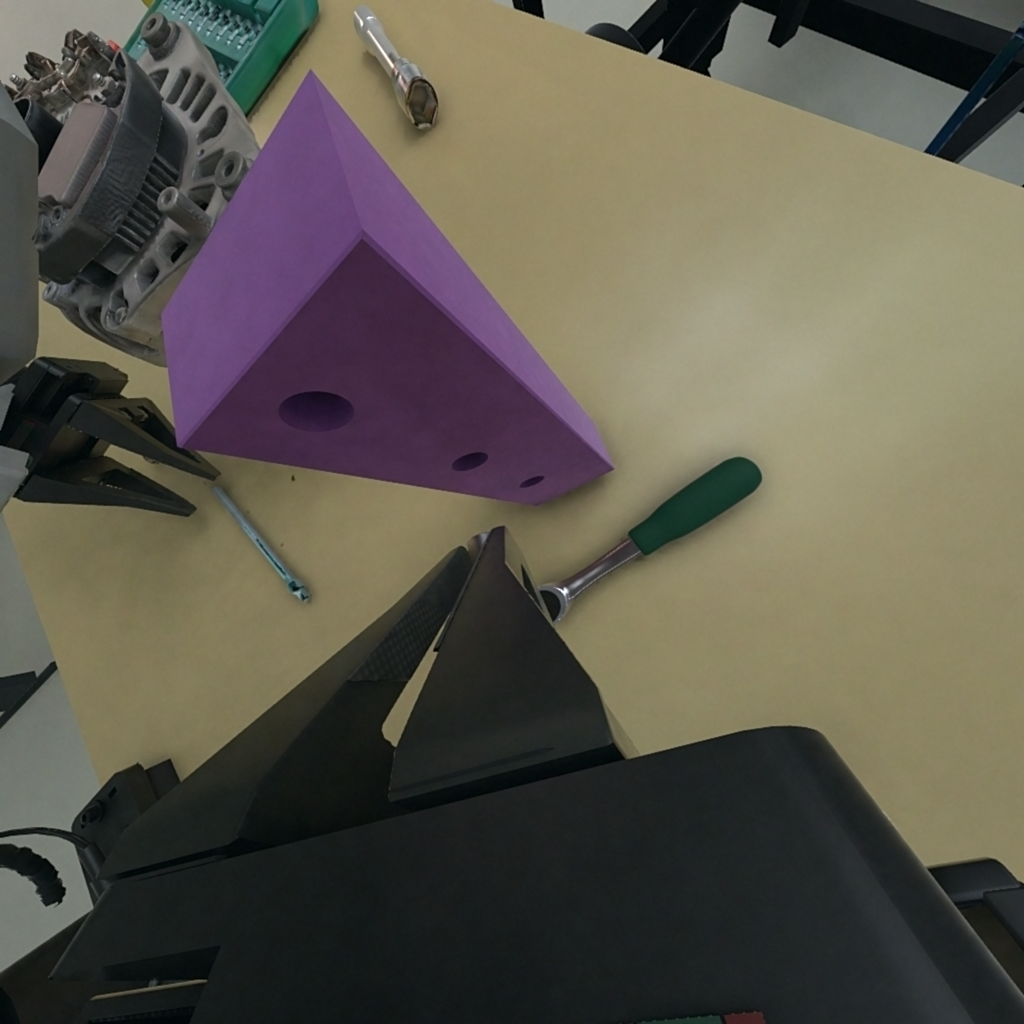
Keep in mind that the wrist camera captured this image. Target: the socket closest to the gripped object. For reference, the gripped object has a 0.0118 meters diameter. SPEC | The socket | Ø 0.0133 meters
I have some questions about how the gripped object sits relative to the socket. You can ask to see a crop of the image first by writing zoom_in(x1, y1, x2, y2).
zoom_in(390, 420, 540, 570)
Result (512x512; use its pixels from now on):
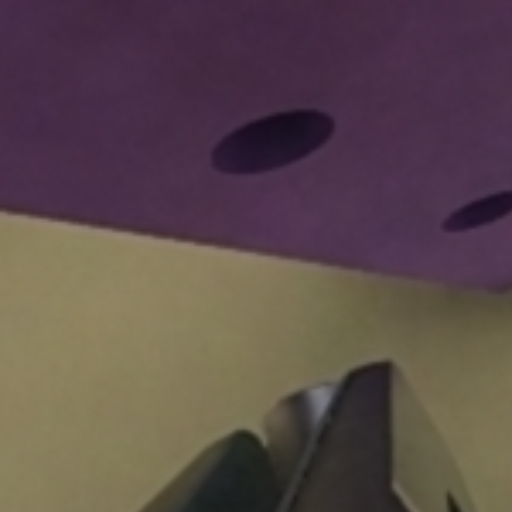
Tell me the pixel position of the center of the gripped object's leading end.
[317, 404]
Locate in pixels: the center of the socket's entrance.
[273, 143]
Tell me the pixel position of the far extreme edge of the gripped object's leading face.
[324, 422]
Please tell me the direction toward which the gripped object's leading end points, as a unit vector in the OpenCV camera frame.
[-0.29, -0.87, 0.38]
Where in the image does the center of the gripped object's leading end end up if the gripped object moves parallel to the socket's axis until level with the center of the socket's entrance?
[238, 169]
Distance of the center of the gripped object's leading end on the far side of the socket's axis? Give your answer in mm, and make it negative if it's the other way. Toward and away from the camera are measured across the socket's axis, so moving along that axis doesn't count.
+4
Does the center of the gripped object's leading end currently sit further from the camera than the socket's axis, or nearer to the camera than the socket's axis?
further
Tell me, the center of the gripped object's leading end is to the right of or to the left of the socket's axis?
left
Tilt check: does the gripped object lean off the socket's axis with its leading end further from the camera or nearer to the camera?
further
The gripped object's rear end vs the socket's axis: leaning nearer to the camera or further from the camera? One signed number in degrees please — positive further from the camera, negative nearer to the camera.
-9.7
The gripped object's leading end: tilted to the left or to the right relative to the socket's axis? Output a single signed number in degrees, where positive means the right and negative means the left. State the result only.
+2.3
